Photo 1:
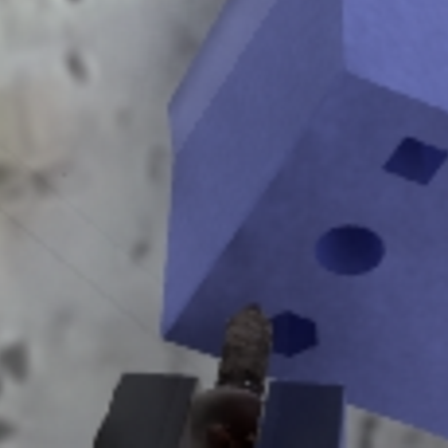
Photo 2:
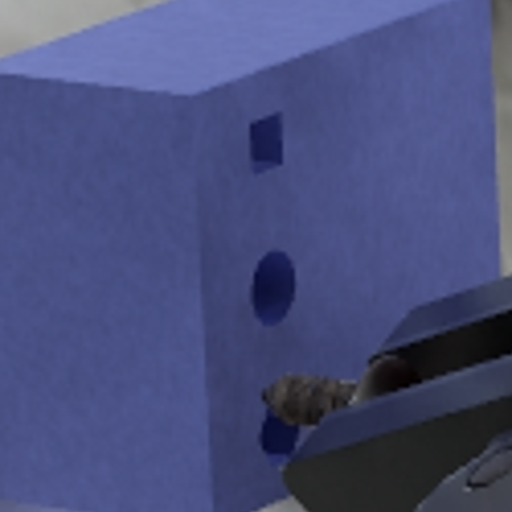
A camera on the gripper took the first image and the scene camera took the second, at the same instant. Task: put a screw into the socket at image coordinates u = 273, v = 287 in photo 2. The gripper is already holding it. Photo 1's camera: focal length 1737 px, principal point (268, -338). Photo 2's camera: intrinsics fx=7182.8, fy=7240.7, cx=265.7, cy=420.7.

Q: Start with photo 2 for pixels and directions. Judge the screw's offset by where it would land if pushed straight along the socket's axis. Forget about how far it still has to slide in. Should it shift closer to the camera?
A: No
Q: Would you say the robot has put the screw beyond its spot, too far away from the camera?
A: No
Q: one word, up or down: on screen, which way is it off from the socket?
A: down
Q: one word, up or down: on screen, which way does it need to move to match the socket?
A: up
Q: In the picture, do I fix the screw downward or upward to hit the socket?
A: Fix it upward in the picture.
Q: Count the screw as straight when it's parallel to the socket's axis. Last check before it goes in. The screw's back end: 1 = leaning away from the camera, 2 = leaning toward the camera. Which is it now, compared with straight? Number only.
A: 2
